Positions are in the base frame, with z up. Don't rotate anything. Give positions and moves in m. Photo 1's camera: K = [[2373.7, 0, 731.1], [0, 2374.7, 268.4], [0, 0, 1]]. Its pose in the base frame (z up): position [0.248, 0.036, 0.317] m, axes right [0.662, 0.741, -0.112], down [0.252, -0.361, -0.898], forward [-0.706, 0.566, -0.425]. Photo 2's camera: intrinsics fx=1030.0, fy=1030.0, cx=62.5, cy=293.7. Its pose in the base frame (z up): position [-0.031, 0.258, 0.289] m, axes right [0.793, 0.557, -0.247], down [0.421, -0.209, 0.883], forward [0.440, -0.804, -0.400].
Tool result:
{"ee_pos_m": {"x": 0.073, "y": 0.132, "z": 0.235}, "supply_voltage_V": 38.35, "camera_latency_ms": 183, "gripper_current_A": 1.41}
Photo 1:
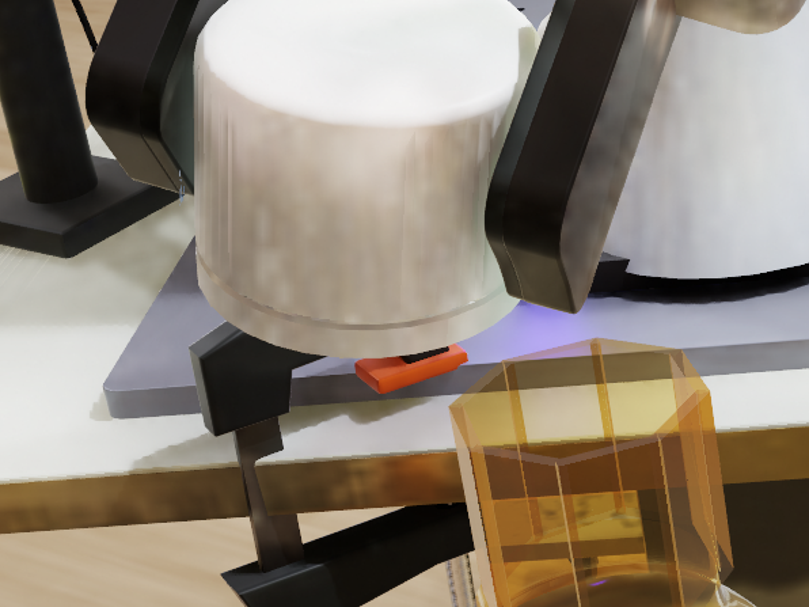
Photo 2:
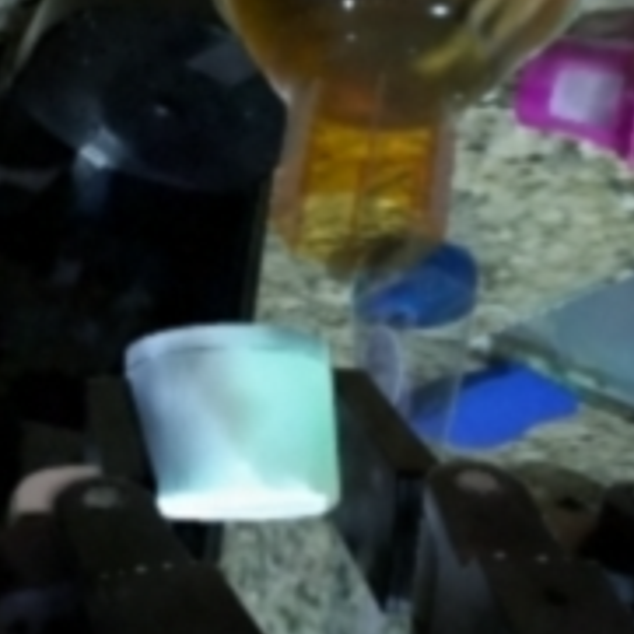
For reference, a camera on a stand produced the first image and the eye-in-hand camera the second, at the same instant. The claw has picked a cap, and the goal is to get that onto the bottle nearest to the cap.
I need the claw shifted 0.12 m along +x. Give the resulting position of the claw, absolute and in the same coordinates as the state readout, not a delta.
{"x": 0.193, "y": 0.132, "z": 0.235}
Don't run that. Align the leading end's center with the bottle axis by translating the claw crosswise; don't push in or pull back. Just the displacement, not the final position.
{"x": 0.006, "y": 0.017, "z": 0.000}
